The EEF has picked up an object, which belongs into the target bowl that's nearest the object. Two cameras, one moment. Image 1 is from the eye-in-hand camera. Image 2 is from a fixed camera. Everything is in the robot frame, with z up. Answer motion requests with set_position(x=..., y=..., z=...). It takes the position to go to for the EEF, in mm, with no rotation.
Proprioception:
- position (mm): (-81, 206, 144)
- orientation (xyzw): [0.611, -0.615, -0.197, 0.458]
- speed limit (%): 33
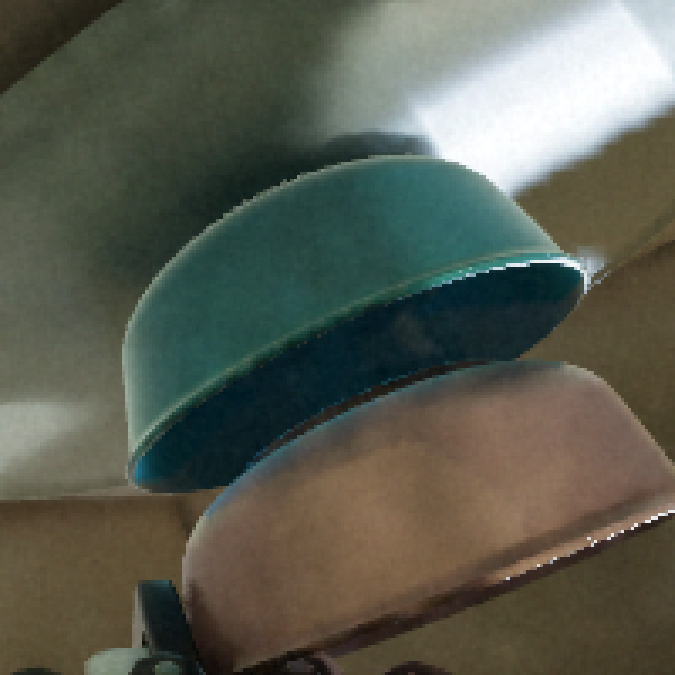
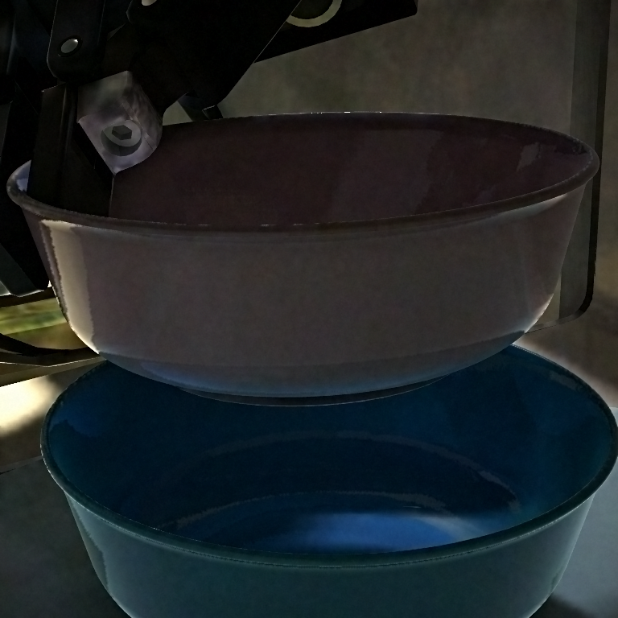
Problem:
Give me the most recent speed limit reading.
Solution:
33%
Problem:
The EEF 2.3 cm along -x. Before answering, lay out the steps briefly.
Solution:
Now at (-81, 206, 144)
Move by (-23, 0, 0)
x: -81 - 23 = -104
y: 206 + 0 = 206
z: 144 + 0 = 144
Answer: set_position(x=-104, y=206, z=144)
